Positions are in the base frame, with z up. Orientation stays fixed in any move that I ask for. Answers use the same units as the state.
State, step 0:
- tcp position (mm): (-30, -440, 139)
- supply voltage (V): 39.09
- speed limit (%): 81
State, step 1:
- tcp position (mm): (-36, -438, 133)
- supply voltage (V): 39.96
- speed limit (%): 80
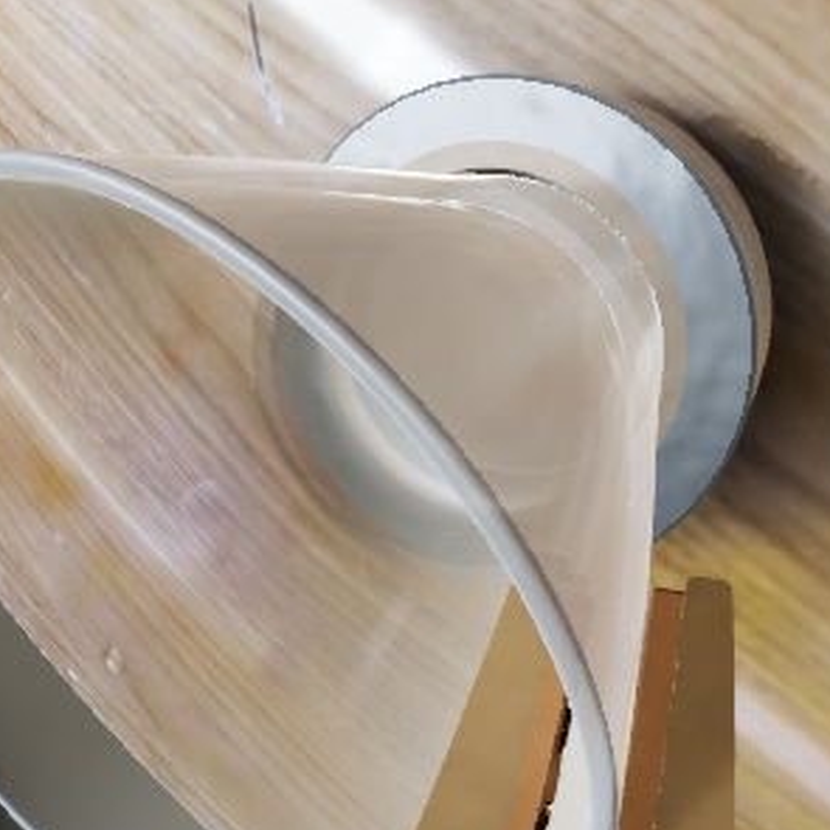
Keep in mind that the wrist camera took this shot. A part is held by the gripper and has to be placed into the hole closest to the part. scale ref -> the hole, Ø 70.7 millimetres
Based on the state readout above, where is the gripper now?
(-36, -438, 133)

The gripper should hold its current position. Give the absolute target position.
(-36, -438, 133)

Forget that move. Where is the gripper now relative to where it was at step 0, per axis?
(-6, 2, -6)
